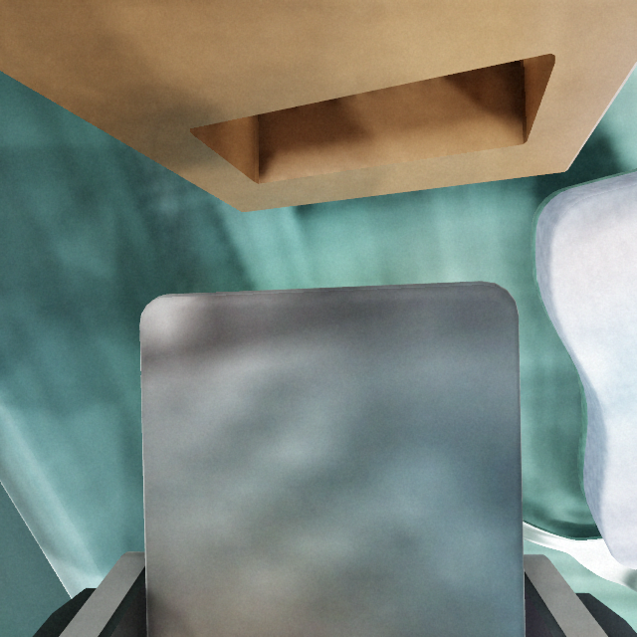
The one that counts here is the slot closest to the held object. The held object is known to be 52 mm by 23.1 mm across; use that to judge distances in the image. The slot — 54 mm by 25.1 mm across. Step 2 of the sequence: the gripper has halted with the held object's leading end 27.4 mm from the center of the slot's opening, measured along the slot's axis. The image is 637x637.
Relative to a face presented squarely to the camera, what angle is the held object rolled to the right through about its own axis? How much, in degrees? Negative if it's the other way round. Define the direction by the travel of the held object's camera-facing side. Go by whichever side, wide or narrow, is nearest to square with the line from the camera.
-15

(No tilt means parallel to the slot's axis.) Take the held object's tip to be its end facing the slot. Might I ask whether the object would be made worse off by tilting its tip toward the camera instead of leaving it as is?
Yes

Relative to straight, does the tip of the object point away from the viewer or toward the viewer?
toward

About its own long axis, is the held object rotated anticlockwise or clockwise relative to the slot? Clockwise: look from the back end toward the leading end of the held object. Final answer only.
clockwise

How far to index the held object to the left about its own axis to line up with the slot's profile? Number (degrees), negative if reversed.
2

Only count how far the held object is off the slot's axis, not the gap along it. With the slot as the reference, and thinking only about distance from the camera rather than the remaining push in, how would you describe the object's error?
Closer to the camera than the target

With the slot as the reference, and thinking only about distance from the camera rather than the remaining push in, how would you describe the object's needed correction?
Further from the camera

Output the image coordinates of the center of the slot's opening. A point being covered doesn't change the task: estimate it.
(363, 137)

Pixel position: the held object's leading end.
(325, 292)

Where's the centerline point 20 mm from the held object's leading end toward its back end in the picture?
(327, 419)

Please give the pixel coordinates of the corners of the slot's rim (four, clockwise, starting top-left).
(186, 129), (559, 51), (526, 144), (256, 184)

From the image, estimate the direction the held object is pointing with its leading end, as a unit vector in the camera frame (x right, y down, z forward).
[-0.02, -1.00, 0.00]

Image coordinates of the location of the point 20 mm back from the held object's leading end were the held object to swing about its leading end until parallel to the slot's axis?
(327, 421)

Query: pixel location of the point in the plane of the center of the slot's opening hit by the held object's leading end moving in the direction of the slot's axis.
(322, 123)
